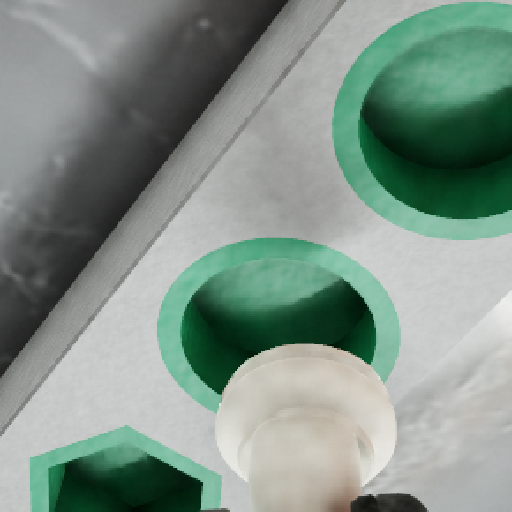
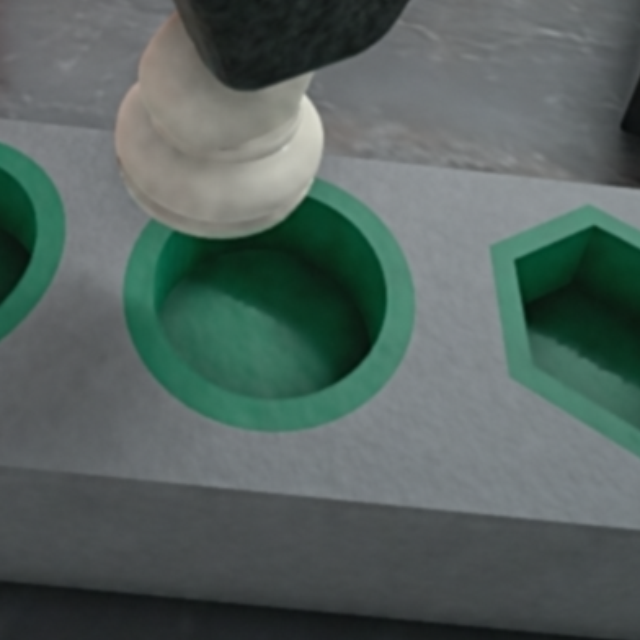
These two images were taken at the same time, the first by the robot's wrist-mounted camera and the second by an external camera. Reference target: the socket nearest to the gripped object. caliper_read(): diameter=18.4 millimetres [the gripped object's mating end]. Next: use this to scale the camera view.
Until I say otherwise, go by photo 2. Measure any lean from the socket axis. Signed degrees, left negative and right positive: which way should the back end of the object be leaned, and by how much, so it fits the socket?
-3°
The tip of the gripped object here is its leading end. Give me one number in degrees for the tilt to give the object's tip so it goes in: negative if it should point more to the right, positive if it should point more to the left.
-3°
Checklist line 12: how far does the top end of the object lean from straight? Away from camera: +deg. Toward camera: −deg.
3°
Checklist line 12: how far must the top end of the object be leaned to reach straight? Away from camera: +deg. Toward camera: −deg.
-3°
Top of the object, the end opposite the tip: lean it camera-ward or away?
Camera-ward
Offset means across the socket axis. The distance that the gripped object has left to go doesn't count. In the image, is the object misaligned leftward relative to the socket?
Yes
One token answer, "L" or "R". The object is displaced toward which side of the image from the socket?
L
